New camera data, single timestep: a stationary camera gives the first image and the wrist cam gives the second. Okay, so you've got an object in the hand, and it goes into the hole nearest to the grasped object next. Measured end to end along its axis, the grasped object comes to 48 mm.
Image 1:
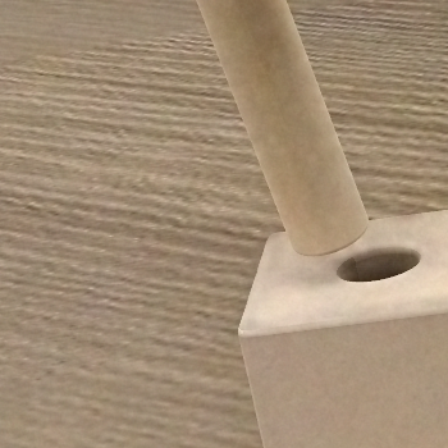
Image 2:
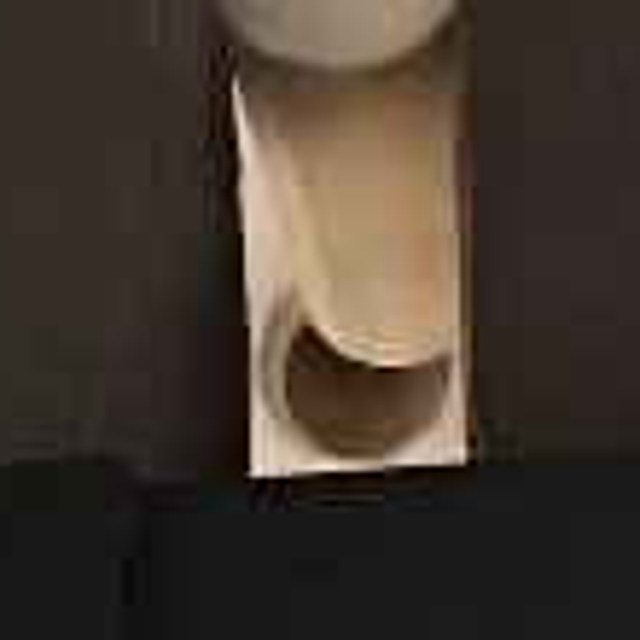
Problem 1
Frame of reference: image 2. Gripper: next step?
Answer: Tilt the object's tail end 10° down in the image, pivoting on its leading end. Shift the object 2.0 mm left and 4.2 mm down in the image. Then guide it straight in.

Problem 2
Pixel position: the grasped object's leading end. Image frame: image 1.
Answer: (331, 236)

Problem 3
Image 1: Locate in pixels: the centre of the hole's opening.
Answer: (378, 262)

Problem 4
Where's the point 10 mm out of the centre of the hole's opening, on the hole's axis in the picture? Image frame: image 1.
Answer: (361, 182)

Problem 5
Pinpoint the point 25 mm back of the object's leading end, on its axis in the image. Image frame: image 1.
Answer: (260, 49)

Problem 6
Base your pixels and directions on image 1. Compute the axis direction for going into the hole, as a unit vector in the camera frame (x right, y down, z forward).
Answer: [0.22, 0.90, 0.38]

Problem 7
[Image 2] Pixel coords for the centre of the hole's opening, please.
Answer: (355, 365)

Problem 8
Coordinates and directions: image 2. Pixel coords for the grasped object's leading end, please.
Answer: (395, 275)

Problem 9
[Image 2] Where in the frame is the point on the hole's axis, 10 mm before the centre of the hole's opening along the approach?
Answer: (349, 356)

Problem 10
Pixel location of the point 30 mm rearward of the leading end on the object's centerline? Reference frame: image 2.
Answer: (363, 94)

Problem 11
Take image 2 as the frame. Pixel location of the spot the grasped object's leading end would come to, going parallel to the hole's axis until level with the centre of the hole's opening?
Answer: (397, 282)

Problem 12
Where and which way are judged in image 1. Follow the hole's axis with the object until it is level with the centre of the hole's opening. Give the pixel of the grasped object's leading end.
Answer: (339, 272)

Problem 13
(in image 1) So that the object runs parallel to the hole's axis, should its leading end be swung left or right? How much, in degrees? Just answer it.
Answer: Left, 8°

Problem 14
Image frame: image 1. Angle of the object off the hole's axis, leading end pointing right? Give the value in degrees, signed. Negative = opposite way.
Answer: 8
